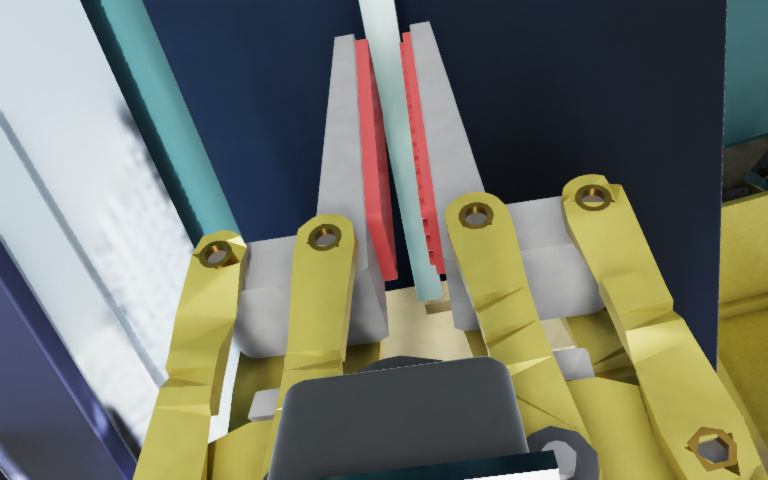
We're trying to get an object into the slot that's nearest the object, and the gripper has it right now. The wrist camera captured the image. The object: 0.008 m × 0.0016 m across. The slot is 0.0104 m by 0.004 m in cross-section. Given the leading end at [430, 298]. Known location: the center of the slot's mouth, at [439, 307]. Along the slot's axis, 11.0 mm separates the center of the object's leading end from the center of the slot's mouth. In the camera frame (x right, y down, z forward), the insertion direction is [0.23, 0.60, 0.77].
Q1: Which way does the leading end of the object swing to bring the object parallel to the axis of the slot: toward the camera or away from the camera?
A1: Away

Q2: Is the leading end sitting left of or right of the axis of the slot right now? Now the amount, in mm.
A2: Left, 2 mm

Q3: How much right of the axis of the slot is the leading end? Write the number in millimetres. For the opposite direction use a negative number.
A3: -2

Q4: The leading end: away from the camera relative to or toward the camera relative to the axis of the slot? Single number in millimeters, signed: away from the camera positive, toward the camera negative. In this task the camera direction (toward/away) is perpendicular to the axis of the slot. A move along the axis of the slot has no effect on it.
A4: -3

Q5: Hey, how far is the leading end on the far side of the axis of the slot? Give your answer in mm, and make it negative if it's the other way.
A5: -3

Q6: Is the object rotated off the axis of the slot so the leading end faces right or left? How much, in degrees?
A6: Left, 6°

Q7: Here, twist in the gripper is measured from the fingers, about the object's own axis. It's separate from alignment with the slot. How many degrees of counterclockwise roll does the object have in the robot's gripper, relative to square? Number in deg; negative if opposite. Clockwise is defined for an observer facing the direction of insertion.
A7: 0

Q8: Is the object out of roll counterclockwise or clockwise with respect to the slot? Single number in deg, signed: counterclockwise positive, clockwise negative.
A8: 0
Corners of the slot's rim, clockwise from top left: [423, 305], [454, 299], [456, 309], [425, 315]
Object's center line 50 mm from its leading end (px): [407, 169]
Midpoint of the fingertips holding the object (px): [390, 77]
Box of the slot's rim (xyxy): [423, 299, 456, 315]
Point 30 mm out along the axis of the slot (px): [423, 255]
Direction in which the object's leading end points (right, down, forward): [0.17, 0.76, 0.63]
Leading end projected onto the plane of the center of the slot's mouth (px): [436, 316]
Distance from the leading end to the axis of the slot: 4 mm
